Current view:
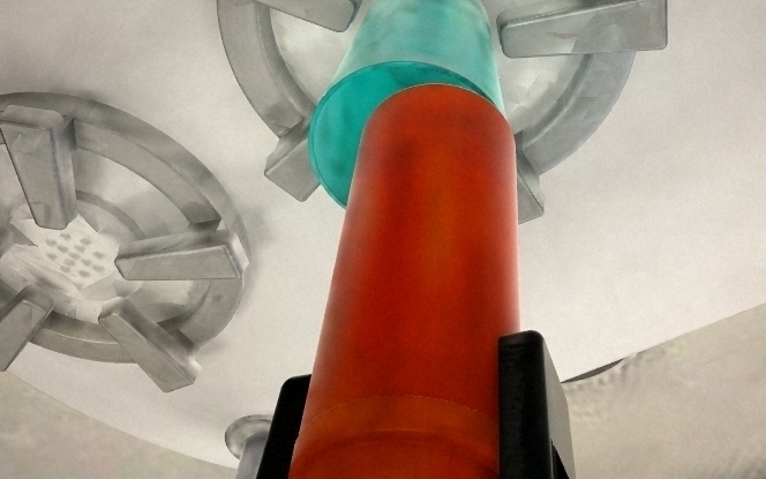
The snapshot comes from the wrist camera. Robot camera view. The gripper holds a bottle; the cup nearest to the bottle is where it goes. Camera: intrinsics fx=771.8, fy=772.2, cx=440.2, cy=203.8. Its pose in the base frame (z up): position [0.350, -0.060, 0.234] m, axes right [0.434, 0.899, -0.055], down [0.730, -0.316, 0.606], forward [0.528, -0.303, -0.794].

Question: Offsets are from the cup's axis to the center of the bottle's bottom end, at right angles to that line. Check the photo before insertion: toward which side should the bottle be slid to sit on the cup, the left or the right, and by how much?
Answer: The left, 6.5 mm
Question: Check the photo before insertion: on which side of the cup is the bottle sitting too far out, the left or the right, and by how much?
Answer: The right, 6.5 mm
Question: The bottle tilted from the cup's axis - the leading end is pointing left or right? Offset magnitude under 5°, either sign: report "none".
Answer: none
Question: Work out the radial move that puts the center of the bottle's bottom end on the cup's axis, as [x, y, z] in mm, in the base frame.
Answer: [0.5, -8.1, 0.0]
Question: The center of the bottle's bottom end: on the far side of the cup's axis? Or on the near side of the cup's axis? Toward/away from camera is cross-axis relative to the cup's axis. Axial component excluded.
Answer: Near side
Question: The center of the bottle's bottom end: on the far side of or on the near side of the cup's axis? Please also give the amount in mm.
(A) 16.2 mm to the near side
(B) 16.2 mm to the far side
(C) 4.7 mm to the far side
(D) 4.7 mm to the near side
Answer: D
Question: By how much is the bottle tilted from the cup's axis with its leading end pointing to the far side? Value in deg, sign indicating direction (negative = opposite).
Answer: -1
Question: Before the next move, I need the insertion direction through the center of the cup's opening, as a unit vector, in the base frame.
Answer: [0.00, 0.00, -1.00]
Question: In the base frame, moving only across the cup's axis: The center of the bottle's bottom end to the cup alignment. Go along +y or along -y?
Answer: -y
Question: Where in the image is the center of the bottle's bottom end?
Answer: (438, 148)
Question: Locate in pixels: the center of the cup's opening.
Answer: (409, 154)
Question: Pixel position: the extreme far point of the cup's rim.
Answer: (400, 228)
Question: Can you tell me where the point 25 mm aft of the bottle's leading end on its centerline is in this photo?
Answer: (430, 217)
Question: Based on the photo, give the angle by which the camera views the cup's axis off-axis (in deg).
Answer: 34
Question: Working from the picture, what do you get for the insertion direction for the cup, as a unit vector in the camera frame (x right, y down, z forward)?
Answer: [0.05, -0.61, 0.79]
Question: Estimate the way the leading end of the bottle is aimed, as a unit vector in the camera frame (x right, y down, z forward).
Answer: [0.06, -0.62, 0.78]
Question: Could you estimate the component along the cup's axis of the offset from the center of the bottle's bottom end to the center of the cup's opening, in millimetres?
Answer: 3.3
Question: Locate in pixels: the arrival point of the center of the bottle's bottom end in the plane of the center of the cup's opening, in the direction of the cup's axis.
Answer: (438, 141)
